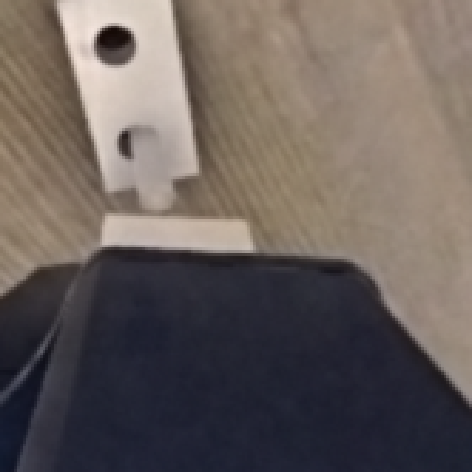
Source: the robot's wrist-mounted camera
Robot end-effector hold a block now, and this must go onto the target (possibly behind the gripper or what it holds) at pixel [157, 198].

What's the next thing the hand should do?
Tilt the block's tail end 6 deg right and 4 deg away from the camera, pivoting on its leading end. Move the block 2.6 mm towards the camera. Then guide it straight on.
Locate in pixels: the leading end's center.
[173, 274]
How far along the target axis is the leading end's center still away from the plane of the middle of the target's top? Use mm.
27.5 mm
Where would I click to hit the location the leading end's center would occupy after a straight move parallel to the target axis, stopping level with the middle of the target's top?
[159, 207]
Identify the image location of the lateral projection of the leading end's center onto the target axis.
[171, 264]
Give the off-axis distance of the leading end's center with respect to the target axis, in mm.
2.6
